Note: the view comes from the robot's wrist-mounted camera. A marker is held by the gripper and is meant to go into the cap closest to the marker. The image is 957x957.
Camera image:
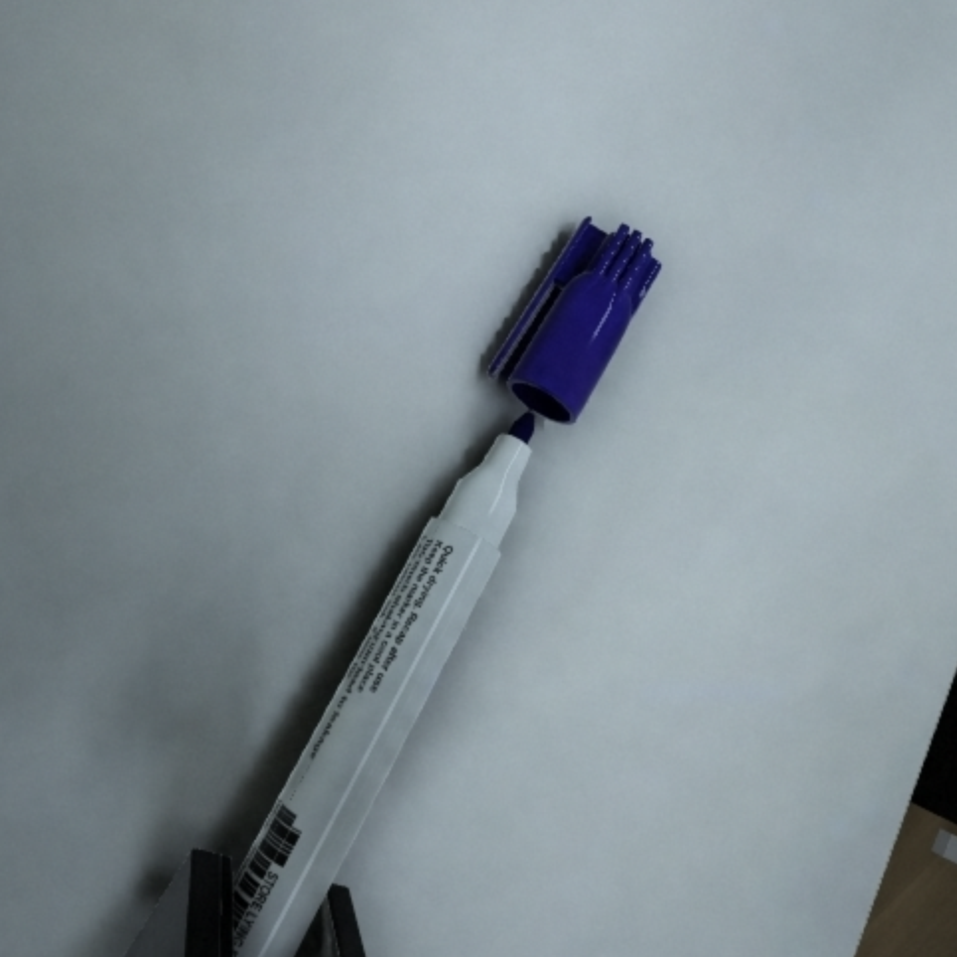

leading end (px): (531, 412)
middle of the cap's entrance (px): (541, 402)
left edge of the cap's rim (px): (512, 385)
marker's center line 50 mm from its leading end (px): (411, 639)
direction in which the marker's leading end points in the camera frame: [0.44, -0.87, 0.22]
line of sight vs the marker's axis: 68°
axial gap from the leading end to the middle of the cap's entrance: 2.0 mm
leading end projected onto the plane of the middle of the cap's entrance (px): (536, 404)

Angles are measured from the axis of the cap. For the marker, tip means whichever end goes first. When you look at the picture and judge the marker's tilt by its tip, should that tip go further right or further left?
The tip should go further right.

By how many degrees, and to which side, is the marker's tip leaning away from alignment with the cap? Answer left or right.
2 degrees, left

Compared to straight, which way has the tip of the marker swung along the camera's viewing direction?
Away from the camera

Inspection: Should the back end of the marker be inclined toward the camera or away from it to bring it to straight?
The back end should be inclined 5° away from the camera.

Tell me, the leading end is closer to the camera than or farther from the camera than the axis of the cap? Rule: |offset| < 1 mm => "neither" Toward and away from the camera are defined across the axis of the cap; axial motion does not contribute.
farther

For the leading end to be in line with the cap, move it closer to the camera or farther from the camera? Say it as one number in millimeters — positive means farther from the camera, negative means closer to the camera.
-2.2
